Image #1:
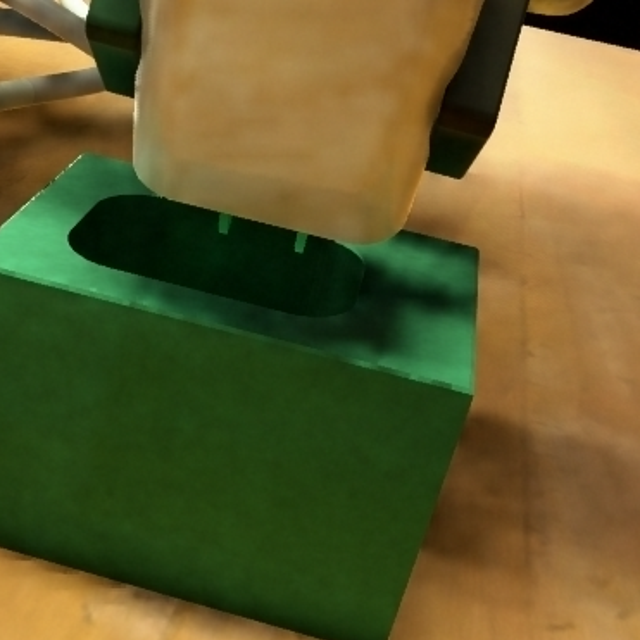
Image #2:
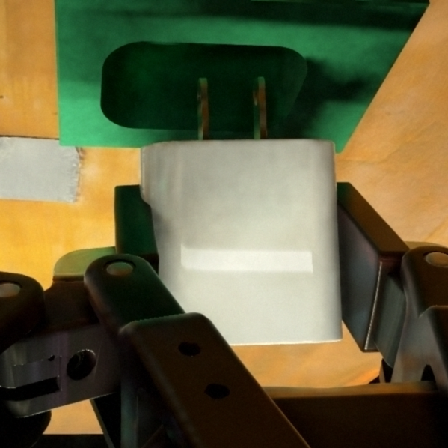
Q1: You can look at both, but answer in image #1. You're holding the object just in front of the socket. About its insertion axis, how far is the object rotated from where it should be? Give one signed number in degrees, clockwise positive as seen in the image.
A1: -2°

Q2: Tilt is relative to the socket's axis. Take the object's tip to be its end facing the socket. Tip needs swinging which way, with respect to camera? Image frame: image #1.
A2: Toward the camera.

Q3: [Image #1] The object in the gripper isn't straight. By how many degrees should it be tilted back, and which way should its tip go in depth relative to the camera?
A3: 24°, tip toward the camera

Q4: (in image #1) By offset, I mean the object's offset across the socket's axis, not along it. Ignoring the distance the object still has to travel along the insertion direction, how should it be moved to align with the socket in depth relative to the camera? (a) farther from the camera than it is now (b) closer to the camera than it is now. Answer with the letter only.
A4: b

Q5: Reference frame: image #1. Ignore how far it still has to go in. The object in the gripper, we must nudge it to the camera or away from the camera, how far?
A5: To the camera, 5.8 mm.

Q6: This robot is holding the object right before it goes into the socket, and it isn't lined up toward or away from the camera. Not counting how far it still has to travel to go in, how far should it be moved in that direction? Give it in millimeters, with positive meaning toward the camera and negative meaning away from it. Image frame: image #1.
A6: +5.8 mm

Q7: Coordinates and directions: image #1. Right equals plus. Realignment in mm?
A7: -6.3 mm
